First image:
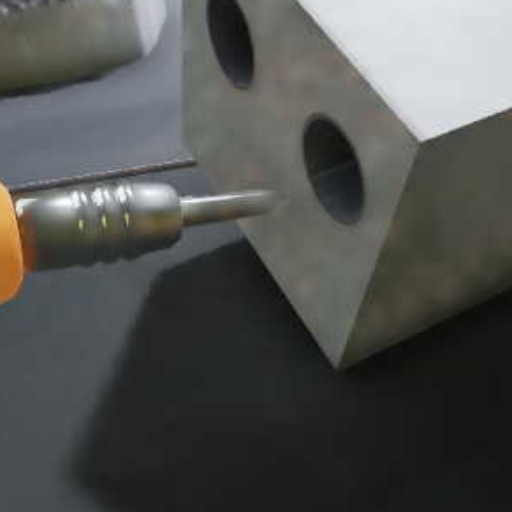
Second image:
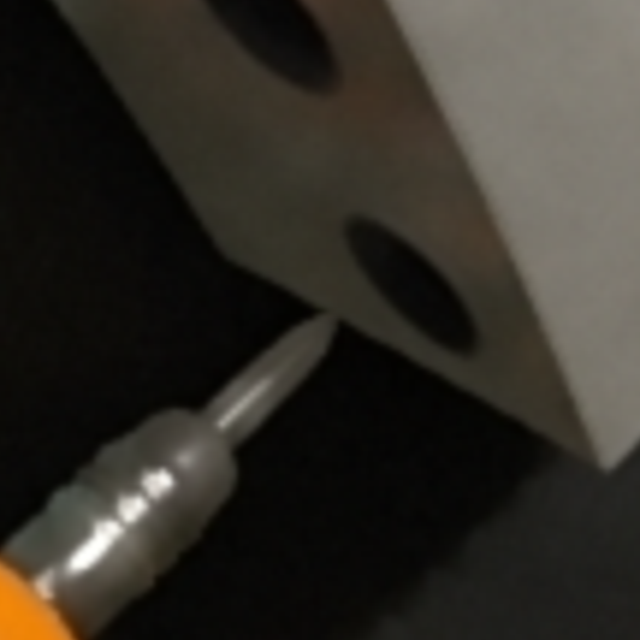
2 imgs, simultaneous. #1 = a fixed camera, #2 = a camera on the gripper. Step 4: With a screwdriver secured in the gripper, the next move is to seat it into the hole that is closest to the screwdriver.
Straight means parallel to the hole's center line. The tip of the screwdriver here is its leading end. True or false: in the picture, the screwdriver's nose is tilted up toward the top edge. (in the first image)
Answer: False
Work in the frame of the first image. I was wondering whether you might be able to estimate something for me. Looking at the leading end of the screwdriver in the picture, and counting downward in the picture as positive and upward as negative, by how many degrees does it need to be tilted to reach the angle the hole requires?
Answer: -12°
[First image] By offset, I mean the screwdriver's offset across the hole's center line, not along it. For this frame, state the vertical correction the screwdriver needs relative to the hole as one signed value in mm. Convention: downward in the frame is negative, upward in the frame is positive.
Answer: +1.4 mm
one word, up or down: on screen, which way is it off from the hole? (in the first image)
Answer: down
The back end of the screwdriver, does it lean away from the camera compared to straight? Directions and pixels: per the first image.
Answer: No
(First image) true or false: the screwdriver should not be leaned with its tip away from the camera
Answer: true
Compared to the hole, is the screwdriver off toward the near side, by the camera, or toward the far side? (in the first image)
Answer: Toward the far side, 3.0 mm.
